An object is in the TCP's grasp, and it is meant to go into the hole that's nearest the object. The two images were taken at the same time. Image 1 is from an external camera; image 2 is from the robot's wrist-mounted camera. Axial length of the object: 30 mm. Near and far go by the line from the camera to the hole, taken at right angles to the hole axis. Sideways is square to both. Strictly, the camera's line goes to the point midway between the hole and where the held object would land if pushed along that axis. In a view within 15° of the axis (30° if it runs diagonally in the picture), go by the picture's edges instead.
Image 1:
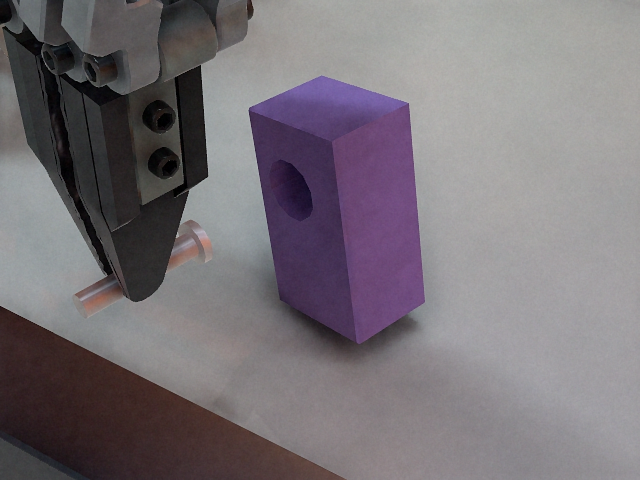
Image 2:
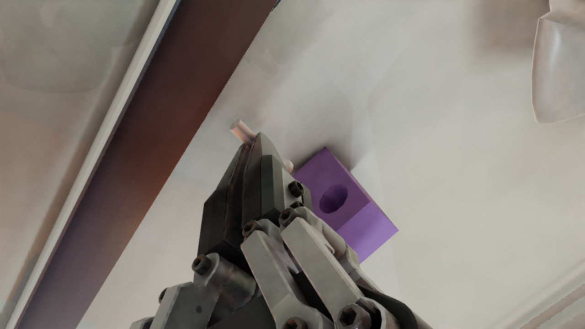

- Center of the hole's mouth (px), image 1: [290, 190]
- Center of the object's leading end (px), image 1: [199, 240]
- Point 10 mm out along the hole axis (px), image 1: [257, 207]
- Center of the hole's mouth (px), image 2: [333, 198]
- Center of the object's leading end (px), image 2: [284, 171]
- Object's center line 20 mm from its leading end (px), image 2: [252, 141]
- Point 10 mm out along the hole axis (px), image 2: [320, 186]
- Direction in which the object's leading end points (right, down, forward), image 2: [0.62, 0.61, 0.49]
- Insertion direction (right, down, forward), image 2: [0.62, 0.58, 0.53]
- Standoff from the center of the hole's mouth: 30.3 mm
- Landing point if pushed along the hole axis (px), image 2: [326, 210]
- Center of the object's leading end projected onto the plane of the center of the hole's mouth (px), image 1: [304, 185]

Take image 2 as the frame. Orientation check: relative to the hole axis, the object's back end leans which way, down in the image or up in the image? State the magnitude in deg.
1° up

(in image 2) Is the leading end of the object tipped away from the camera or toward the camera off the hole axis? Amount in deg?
3° toward

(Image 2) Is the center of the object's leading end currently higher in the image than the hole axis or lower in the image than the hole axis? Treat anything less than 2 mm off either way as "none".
Lower

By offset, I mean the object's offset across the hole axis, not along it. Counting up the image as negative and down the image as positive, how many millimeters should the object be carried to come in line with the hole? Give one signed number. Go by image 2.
-6.1 mm
